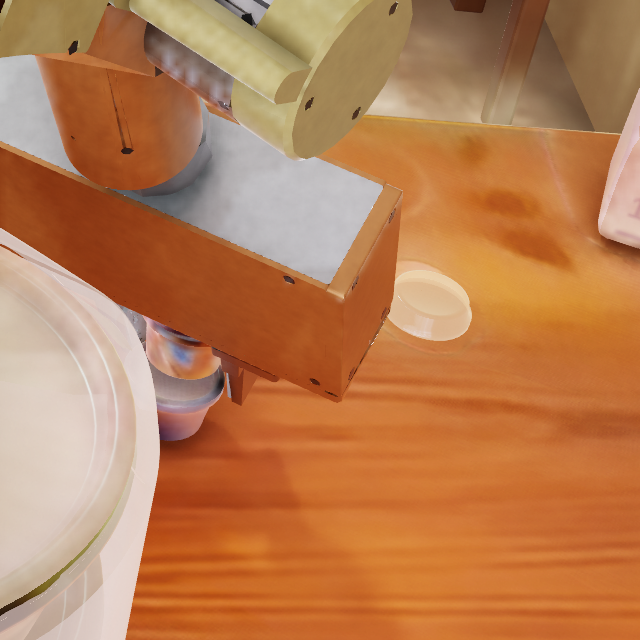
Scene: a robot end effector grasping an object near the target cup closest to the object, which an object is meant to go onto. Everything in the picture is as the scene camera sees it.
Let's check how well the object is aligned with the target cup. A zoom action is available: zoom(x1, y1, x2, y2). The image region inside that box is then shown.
zoom(80, 300, 260, 480)
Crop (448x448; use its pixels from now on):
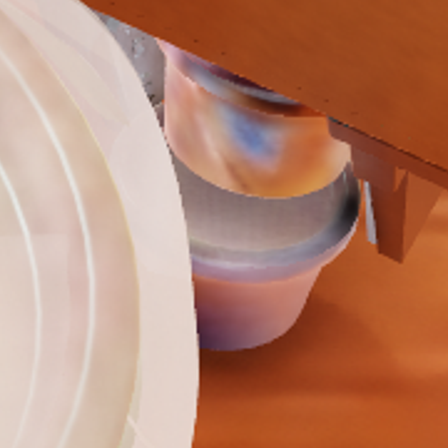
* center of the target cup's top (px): (236, 174)
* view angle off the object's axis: 53.4 degrees
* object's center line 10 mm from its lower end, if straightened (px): (265, 96)
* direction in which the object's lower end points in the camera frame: [-0.23, 0.79, 0.56]
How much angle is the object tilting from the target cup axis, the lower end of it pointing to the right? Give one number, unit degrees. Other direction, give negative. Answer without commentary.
-1.0
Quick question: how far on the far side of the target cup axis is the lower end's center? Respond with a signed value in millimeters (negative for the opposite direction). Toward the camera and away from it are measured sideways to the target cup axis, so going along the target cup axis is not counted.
4
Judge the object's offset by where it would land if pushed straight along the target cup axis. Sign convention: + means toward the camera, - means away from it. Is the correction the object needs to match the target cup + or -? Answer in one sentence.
The correction is +.
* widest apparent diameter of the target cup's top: 255 px
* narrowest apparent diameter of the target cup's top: 167 px
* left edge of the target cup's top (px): (110, 147)
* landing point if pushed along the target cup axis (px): (251, 160)
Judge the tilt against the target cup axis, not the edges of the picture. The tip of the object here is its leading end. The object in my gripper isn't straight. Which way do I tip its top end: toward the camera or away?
Toward the camera.
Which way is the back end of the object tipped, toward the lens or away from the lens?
Away from the lens
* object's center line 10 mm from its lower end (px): (266, 93)
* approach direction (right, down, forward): [-0.21, 0.75, 0.62]
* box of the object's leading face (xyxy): [162, 85, 346, 202]
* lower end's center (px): (255, 142)
